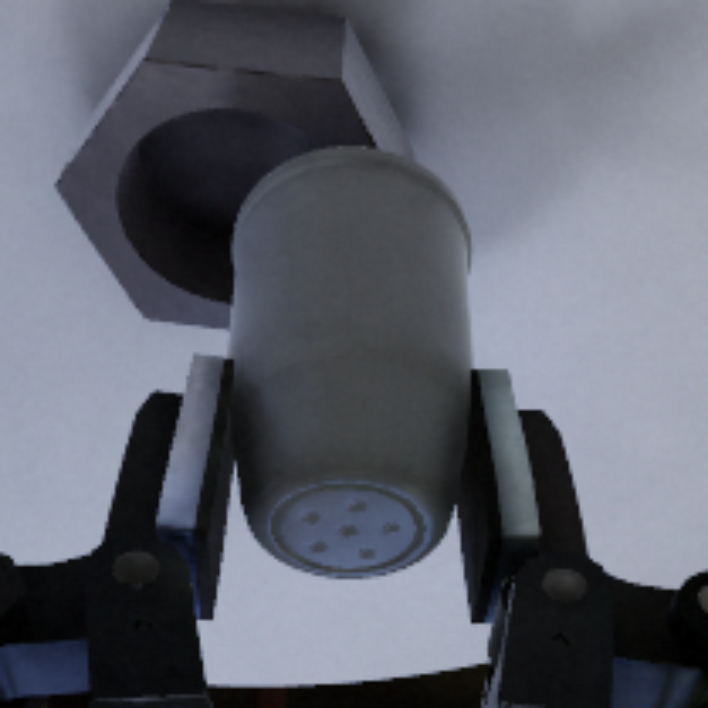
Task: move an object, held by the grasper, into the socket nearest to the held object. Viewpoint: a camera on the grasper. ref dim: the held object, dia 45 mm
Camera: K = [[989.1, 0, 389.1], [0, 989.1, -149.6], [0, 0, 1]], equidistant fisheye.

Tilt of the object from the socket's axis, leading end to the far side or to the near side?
Far side
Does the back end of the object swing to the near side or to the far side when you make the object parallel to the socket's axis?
Far side
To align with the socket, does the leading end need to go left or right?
Left
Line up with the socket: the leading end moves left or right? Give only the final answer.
Left
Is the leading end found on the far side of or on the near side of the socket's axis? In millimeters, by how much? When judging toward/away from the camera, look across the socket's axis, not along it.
Near side, 6.1 mm
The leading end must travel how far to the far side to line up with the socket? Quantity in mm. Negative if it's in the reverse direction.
6.1
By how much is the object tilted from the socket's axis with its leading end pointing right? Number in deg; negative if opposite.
0
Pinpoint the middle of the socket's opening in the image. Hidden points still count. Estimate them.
(233, 213)
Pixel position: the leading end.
(352, 244)
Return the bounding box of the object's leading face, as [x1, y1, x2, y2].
[235, 143, 469, 332]
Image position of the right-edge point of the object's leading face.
(467, 255)
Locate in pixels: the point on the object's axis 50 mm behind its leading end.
(349, 425)
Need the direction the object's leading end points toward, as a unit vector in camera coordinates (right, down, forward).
[-0.02, -0.20, 0.98]
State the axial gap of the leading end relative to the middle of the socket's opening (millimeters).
14.1 mm
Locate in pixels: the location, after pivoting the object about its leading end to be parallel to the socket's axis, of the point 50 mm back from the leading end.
(347, 431)
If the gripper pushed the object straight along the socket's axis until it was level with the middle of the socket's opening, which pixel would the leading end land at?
(353, 204)
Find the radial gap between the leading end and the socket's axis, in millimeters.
24.7 mm
